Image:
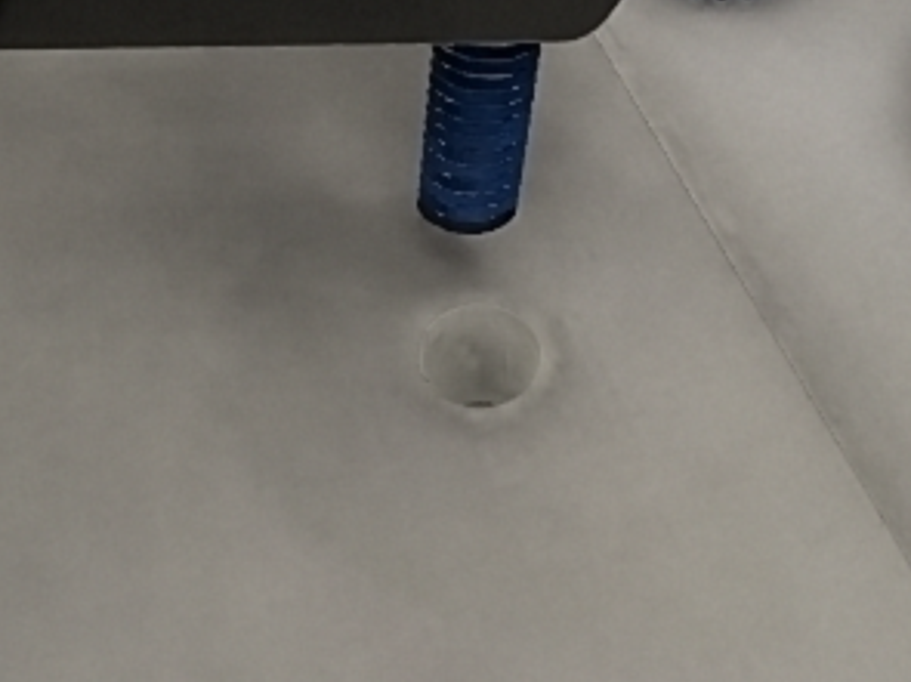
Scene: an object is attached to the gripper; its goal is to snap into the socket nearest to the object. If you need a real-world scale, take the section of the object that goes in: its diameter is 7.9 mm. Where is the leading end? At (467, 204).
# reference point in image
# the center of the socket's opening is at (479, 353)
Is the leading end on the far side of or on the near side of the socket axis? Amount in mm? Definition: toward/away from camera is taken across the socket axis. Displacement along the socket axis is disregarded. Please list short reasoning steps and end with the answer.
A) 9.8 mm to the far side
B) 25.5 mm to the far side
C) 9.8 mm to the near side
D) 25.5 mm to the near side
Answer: Leading end at (467, 204), socket at (479, 353)
Gap along the axis ≈ 5.8 mm
Pushed straight in, it lands at (467, 252)
Its miss has a component of 100.4 px to the far side
Scale that way ≈ 10.29 px/mm
Offset = 100.4 / 10.29 = 9.8 mm
Answer: A
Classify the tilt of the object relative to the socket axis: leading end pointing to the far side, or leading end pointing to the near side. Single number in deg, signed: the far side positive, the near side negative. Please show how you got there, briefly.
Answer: Leading end at (467, 204)
10 mm back along its center line: (480, 96)
If it were straight, that would be at (465, 111)
The difference has a component of 16.5 px to the far side
At about 9.13 px/mm, that's 16.5 / 9.13 = 1.8 mm
Its top leans asin(1.8 / 10) = 10° that way, so its leading end points to the near side
Answer: -10
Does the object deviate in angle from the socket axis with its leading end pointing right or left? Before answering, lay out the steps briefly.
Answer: Leading end at (467, 204)
10 mm back along its center line: (480, 96)
If it were straight, that would be at (465, 111)
The difference has a component of 14.7 px right
At about 13.59 px/mm, that's 14.7 / 13.59 = 1.1 mm
Its top leans asin(1.1 / 10) = 6° that way, so its leading end points left
Answer: left
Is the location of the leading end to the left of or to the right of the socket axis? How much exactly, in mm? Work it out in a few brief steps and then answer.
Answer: Leading end at (467, 204), socket at (479, 353)
Gap along the axis ≈ 5.8 mm
Pushed straight in, it lands at (467, 252)
Its miss has a component of 10.6 px left
Scale that way ≈ 12.68 px/mm
Offset = 10.6 / 12.68 = 0.8 mm
Answer: 0.8 mm left
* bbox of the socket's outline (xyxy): [419, 305, 539, 405]
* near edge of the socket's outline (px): (480, 406)
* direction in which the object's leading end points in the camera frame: [-0.09, 0.86, 0.49]
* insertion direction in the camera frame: [0.01, 0.76, 0.64]
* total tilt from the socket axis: 12°
